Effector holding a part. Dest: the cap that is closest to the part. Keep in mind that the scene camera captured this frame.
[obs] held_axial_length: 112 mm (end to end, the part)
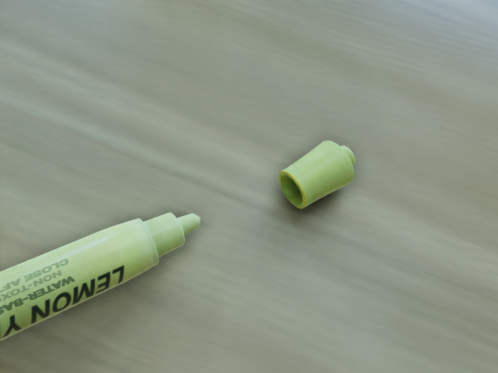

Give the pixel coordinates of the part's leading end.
(200, 217)
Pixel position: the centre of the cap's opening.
(291, 190)
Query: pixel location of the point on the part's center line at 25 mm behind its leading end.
(131, 248)
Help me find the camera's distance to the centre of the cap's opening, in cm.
16.7 cm
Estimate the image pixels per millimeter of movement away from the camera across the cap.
1.1
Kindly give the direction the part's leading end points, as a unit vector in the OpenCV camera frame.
[0.84, -0.36, 0.42]
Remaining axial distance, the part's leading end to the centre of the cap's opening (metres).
0.0341 m
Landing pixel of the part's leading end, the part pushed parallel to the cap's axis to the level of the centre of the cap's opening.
(280, 170)
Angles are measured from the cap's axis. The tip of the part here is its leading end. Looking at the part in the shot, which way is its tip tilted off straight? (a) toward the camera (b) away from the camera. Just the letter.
b
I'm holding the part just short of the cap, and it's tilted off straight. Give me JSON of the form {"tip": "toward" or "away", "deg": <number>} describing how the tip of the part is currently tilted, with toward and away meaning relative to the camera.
{"tip": "away", "deg": 5.4}
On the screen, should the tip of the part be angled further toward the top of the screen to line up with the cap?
Yes
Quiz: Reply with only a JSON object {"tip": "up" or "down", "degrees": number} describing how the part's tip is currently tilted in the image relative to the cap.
{"tip": "down", "degrees": 6.6}
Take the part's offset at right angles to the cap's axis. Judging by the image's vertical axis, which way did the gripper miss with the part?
Up
